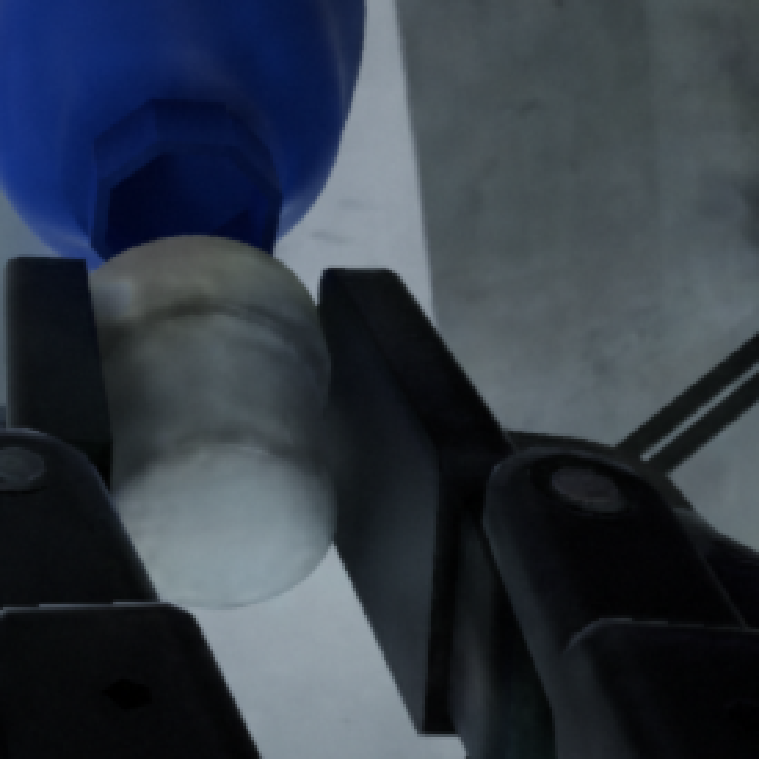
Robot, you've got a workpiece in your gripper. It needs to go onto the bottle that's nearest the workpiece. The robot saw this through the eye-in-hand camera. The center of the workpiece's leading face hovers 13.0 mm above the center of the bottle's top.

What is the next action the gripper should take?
Shift the workpiece 1.9 mm right and 3.8 mm to the near side. Then slide it straight on.
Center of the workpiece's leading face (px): x=188, y=339
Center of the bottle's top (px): x=186, y=222
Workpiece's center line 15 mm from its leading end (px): x=207, y=453
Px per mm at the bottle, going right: 10.0
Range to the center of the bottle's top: 18.7 cm
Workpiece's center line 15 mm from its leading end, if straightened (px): x=208, y=452
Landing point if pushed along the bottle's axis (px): x=173, y=255
